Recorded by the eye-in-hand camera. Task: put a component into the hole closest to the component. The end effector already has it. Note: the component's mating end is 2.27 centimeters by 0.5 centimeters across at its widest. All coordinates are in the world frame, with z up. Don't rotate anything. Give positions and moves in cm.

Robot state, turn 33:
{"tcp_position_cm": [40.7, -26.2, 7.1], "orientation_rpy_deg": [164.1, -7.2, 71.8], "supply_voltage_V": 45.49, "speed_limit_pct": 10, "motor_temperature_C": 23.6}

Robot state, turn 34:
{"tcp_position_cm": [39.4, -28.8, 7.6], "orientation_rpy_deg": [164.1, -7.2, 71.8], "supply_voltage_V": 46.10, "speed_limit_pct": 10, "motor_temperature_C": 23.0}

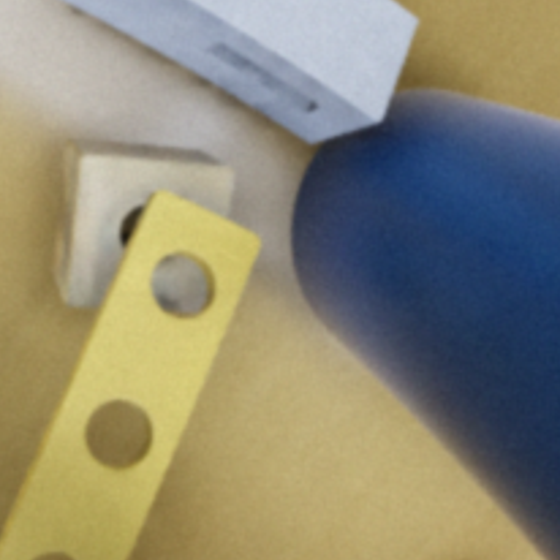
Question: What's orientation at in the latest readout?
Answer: [164.1, -7.2, 71.8]

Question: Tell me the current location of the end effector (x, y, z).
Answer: [39.4, -28.8, 7.6]

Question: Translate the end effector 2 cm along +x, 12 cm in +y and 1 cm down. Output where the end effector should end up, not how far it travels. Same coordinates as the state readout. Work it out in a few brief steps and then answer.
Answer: Now at [39.4, -28.8, 7.6]
Move by [2.0, 12.0, -1.0]
x: 39.4 + 2.0 = 41.4
y: -28.8 + 12.0 = -16.8
z: 7.6 - 1.0 = 6.6
Answer: [41.4, -16.8, 6.6]
